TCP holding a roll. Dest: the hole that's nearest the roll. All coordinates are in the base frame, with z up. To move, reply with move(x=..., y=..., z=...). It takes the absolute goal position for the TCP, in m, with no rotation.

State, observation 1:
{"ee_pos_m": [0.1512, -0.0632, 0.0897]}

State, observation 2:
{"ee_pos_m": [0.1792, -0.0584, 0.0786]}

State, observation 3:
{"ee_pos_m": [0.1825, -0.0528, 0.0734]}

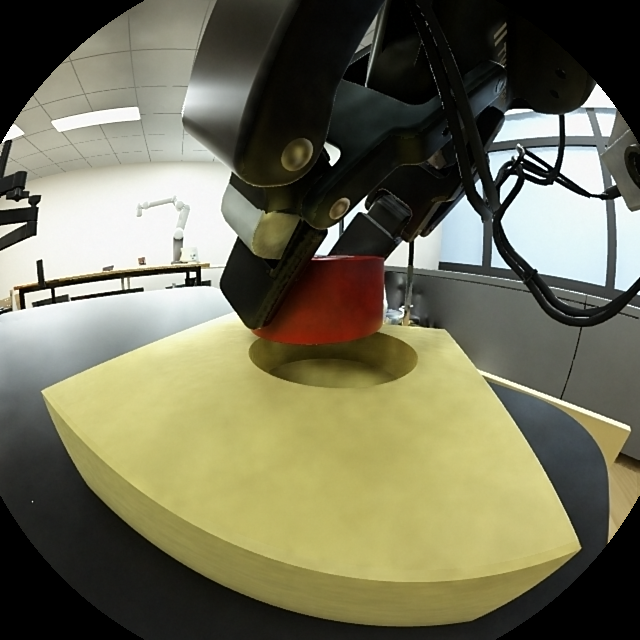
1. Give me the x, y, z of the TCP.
[0.1825, -0.0528, 0.0734]
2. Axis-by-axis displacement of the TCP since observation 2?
[0.0033, 0.0056, -0.0052]
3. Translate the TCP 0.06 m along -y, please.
move(x=0.1825, y=-0.1128, z=0.0734)
